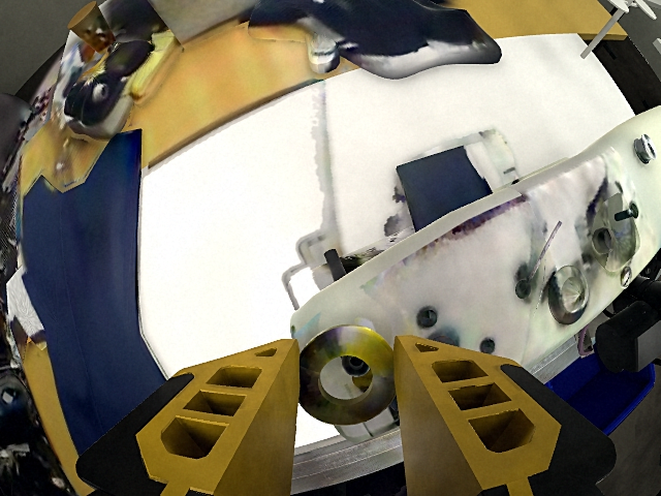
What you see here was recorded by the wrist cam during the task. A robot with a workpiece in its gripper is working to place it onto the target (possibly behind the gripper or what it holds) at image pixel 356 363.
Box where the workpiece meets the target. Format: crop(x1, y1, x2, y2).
crop(230, 280, 410, 460)
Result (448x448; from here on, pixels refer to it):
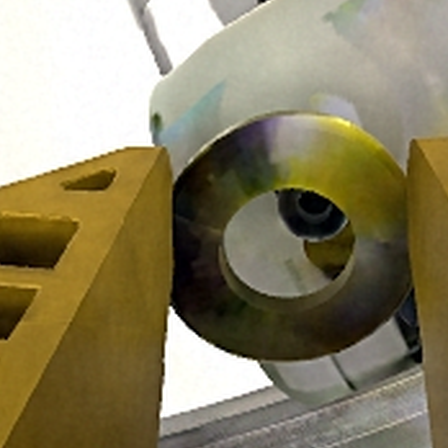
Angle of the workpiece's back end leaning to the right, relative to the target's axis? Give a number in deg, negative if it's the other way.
1
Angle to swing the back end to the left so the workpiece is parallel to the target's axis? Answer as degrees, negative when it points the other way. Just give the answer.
1
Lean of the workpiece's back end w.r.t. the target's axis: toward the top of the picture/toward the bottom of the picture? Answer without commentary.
down
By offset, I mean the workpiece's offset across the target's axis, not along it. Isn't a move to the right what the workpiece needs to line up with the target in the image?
Yes
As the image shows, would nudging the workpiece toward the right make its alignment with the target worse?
No
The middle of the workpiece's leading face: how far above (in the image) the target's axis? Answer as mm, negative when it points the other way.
-1.6
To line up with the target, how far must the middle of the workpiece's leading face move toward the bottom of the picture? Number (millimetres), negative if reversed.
-1.6
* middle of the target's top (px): [315, 206]
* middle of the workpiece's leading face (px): [286, 237]
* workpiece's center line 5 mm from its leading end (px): [285, 251]
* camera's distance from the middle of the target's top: 11.5 cm
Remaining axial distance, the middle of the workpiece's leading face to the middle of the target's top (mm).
Unclear from nearly end-on: probably 3 to 15 mm. A look from the side would settle it.
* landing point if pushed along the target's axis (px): [287, 217]
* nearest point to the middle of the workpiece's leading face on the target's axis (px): [317, 226]
